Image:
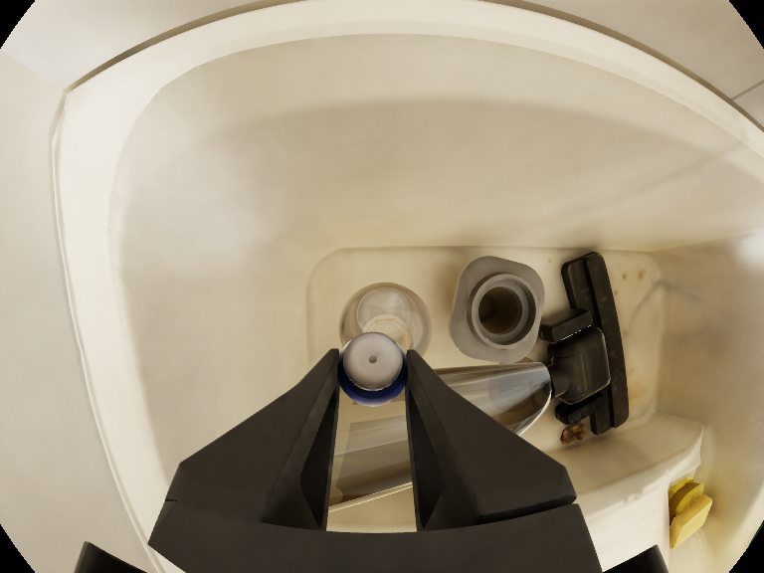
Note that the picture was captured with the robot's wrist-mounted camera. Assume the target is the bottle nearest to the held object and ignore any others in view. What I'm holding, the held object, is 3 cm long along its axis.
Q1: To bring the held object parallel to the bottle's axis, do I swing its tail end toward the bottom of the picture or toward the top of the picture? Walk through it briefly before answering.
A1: Leading end at (372, 373)
30 mm back along its center line: (372, 359)
If it were straight, that would be at (369, 398)
The difference has a component of 37.2 px toward the top of the picture
At about 3.12 px/mm, that's 37.2 / 3.12 = 11.9 mm
Its tail end leans asin(11.9 / 30) = 23° that way, so its leading end points toward the bottom of the picture
So: down

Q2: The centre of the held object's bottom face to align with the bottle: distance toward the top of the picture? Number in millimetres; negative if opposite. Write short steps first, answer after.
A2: Leading end at (372, 373), bottle at (386, 343)
Gap along the axis ≈ 15.8 mm
Pushed straight on, it lands at (373, 364)
Its miss has a component of 21.4 px toward the bottom of the picture
Scale that way ≈ 2.18 px/mm
Offset = 21.4 / 2.18 = 9.8 mm
So: 9.8

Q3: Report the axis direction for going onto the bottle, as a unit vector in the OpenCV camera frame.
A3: [0.00, 0.02, 1.00]

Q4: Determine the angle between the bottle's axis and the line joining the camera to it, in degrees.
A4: 9

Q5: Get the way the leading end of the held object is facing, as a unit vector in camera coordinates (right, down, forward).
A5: [-0.03, 0.42, 0.91]
